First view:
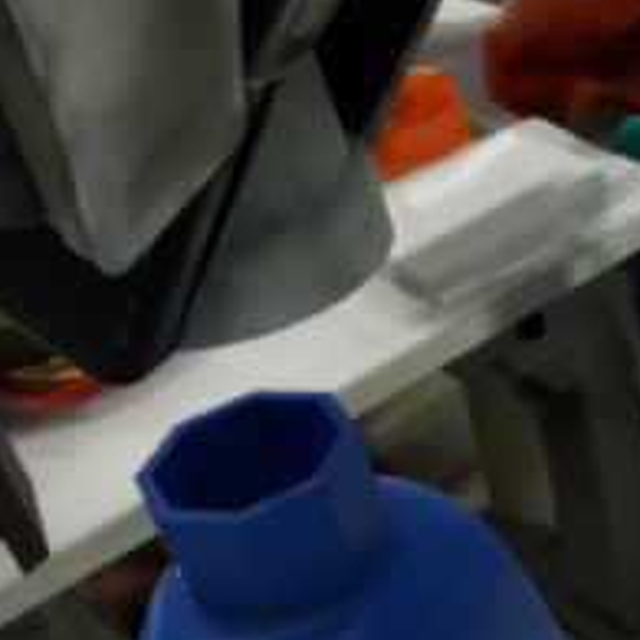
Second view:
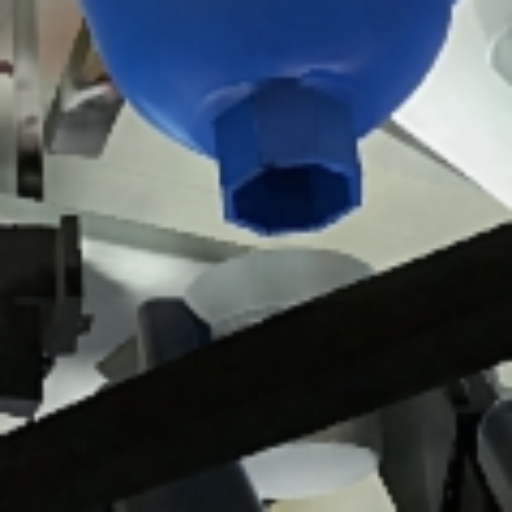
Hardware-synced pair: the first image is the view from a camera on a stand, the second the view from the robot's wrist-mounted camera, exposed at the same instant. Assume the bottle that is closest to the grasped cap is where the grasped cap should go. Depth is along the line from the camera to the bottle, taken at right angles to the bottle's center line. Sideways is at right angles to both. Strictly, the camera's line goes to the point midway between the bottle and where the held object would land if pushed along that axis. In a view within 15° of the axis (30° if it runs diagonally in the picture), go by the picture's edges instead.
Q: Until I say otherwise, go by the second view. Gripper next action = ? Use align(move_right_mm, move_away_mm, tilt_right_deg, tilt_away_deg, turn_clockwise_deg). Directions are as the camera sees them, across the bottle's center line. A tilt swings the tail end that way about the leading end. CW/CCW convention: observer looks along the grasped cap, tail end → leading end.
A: align(3.0, 4.3, 0, 0, 0)
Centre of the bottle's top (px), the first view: (246, 452)
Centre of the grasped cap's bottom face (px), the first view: (245, 273)
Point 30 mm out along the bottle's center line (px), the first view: (121, 137)
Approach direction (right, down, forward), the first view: [0.17, 0.79, 0.59]
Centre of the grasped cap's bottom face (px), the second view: (282, 294)
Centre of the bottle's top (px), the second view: (292, 198)
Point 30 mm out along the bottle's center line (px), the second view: (321, 408)
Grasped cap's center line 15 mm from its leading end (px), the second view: (295, 406)
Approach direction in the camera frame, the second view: [-0.02, -0.87, 0.50]
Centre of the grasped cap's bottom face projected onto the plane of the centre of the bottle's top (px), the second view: (267, 184)
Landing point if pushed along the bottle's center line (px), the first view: (303, 431)
